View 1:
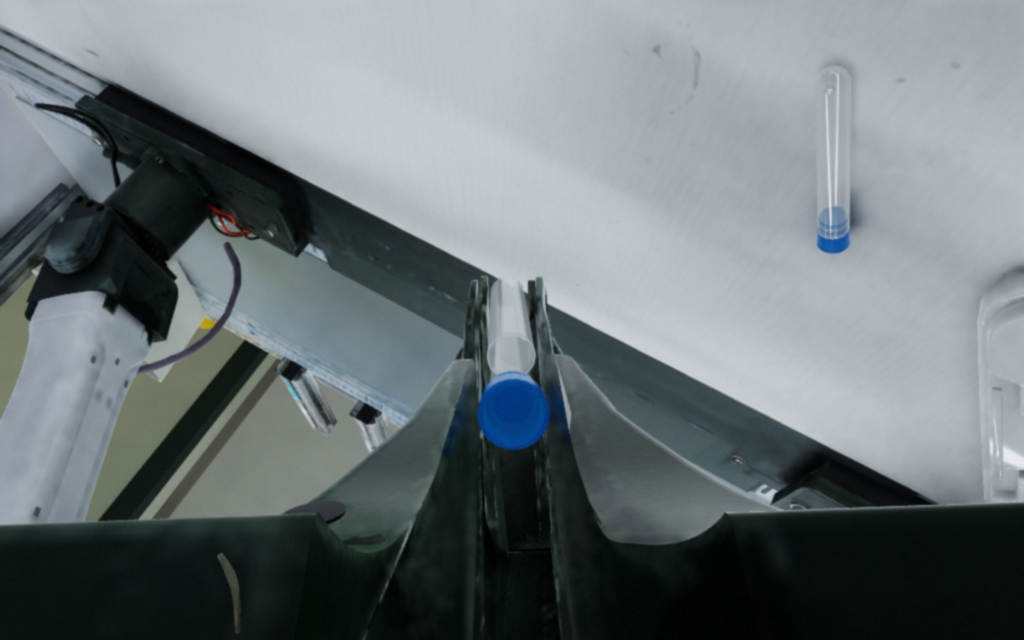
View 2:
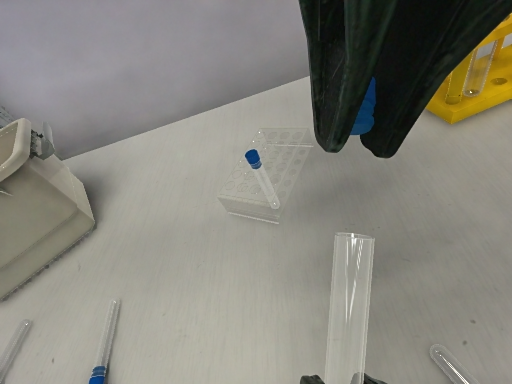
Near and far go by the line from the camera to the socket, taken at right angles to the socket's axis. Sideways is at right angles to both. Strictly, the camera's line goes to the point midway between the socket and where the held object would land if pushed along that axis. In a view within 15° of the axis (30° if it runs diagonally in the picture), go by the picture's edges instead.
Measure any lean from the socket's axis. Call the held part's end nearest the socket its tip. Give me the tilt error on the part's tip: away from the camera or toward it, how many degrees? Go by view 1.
Away from the camera, 9.8°

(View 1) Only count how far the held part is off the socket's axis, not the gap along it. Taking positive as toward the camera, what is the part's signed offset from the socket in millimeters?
+2.8 mm

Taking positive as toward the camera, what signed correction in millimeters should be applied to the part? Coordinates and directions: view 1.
-2.8 mm

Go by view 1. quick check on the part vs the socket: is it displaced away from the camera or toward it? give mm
toward the camera, 2.8 mm
